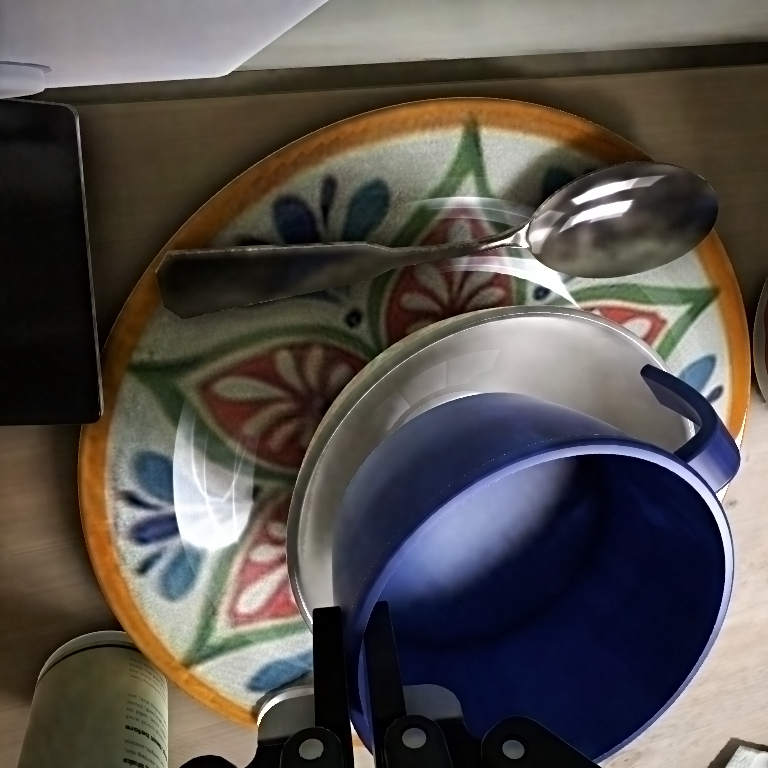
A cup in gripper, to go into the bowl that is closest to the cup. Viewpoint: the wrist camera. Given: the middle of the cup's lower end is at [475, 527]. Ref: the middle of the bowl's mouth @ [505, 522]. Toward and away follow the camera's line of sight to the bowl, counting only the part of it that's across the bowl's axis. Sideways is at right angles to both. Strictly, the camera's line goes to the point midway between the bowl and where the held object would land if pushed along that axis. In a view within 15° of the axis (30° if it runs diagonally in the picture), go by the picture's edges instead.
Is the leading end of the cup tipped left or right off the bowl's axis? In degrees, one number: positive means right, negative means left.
+1
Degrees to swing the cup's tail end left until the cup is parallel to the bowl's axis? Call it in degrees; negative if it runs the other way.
-1
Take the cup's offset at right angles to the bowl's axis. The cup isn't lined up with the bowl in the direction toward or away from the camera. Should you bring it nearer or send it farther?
Farther
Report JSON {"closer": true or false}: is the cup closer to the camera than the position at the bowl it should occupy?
{"closer": true}
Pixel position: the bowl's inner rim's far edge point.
[595, 637]
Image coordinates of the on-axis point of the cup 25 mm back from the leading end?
[508, 574]
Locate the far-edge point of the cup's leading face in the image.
[542, 609]
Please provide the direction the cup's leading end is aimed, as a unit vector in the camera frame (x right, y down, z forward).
[-0.27, -0.36, 0.89]
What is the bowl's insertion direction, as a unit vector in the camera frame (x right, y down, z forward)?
[-0.28, -0.34, 0.90]
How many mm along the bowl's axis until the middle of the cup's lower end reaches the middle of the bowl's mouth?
2.7 mm
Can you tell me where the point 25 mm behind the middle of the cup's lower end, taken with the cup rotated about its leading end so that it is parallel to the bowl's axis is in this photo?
[509, 573]
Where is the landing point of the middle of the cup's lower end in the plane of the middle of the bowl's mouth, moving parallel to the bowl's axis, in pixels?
[471, 523]
